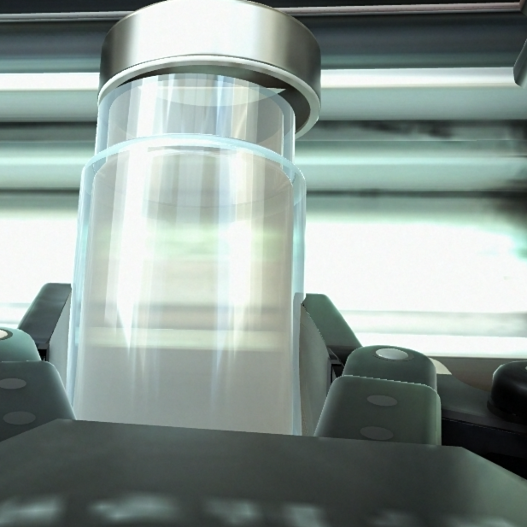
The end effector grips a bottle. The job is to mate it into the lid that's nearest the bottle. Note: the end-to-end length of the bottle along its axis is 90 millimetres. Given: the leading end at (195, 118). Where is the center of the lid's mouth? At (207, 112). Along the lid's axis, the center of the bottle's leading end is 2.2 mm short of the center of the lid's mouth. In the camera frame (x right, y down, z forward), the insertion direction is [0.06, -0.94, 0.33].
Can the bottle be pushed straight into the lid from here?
Not yet. Shift the bottle 2.3 mm right and 2.1 mm farther from the camera. Then push it straight in.
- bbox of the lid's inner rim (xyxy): [107, 64, 310, 152]
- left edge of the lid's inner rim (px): (106, 109)
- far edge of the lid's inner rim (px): (205, 152)
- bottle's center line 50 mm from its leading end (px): (184, 373)
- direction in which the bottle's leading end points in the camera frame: [0.06, -0.94, 0.33]
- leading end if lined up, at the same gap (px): (207, 122)
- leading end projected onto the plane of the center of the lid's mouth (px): (196, 107)
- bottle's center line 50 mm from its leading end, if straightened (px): (185, 372)
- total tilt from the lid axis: 0 deg
